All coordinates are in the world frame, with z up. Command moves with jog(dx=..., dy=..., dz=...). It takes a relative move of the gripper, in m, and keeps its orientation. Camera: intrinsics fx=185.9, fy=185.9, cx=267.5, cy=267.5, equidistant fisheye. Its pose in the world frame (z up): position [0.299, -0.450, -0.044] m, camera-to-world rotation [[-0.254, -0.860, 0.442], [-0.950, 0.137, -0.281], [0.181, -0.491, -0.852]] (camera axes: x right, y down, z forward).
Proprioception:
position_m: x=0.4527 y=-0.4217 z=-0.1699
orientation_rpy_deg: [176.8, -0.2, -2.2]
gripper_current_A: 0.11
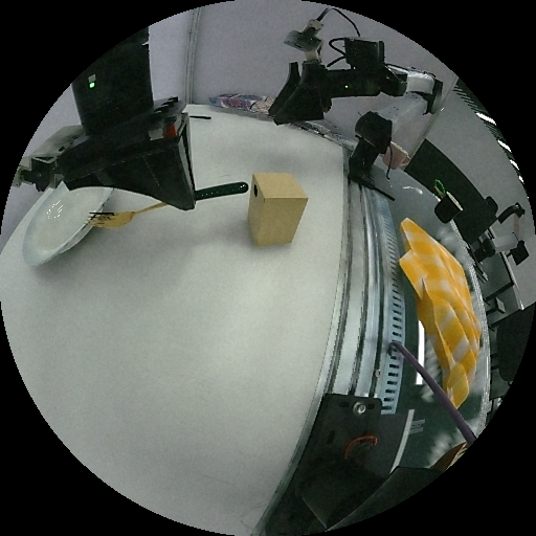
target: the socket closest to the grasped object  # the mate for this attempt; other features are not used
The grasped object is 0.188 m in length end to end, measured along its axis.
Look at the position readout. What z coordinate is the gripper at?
-0.1699 m
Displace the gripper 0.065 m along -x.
jog(dx=-0.0650, dy=0.0000, dz=0.0000)
